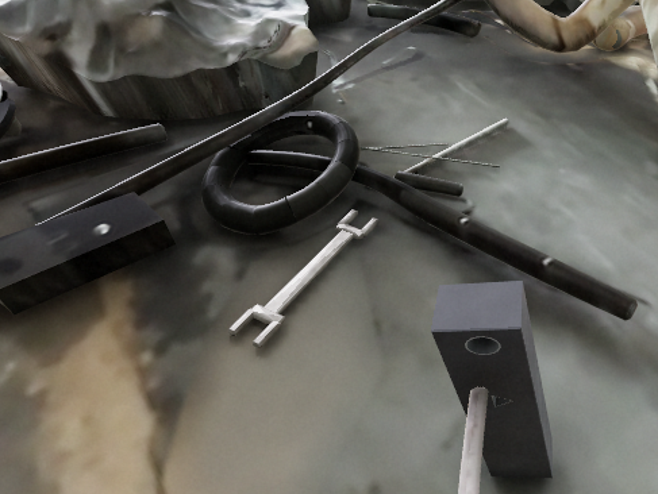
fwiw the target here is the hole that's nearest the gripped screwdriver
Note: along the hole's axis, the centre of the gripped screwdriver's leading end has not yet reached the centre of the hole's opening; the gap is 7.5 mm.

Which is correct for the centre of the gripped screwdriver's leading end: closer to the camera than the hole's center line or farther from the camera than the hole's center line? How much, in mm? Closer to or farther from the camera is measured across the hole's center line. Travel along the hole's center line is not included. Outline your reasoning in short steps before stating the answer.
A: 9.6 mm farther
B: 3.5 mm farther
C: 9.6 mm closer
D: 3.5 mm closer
Leading end at x=479, y=388, hole at x=482, y=345
Gap along the axis ≈ 7.5 mm
Pushed straight in, it lands at x=481, y=364
Its miss has a component of 19.0 px farther from the camera
Scale that way ≈ 1.97 px/mm
Offset = 19.0 / 1.97 = 9.6 mm
=> A
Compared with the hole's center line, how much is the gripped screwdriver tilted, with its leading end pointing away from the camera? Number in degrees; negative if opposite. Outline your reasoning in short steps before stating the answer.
If it were straight, the gripped screwdriver would be seen about 61° from end-on
It's seen about 64° from end-on
Its tail end leans 64 - 61 = 3° farther from the camera, so its leading end points closer to the camera
=> -3
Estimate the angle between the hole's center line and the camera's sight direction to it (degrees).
56°
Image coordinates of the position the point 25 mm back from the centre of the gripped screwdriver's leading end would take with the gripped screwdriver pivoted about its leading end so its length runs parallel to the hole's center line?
x=470, y=482
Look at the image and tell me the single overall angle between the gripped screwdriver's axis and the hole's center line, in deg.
3°
